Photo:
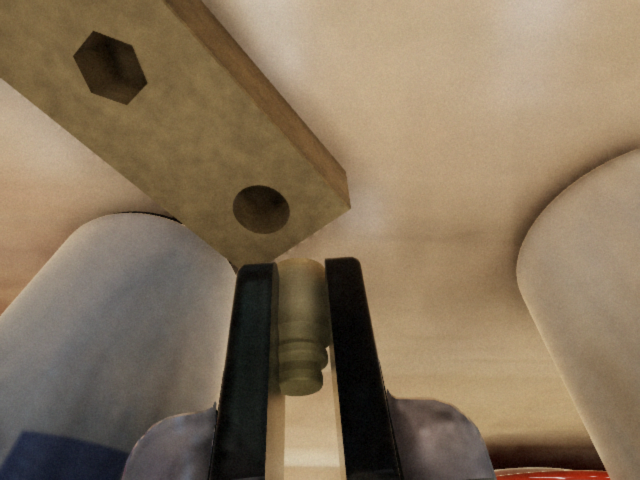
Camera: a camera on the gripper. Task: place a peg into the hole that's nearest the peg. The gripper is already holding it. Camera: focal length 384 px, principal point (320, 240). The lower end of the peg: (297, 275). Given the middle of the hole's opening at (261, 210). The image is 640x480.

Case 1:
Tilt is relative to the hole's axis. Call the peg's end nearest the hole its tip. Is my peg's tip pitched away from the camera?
No.
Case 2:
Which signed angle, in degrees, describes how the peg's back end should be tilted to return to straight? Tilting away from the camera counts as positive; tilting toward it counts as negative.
-11°
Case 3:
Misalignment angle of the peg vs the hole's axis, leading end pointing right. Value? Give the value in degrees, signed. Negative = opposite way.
-5
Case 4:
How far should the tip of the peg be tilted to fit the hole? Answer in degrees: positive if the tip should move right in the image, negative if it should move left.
+5°
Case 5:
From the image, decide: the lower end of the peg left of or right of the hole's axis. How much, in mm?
10.7 mm right
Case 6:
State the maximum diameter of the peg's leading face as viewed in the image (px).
61
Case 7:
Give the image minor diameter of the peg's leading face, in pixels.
37
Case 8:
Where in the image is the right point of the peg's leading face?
(328, 276)
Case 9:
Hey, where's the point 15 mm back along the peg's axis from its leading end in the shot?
(299, 337)
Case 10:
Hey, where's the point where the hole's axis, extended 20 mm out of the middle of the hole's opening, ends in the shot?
(251, 258)
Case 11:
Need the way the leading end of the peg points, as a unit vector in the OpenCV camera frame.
[-0.06, -0.75, 0.66]
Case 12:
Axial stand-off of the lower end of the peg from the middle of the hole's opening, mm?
25.3 mm
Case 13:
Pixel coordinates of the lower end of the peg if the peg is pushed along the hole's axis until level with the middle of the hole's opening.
(301, 212)
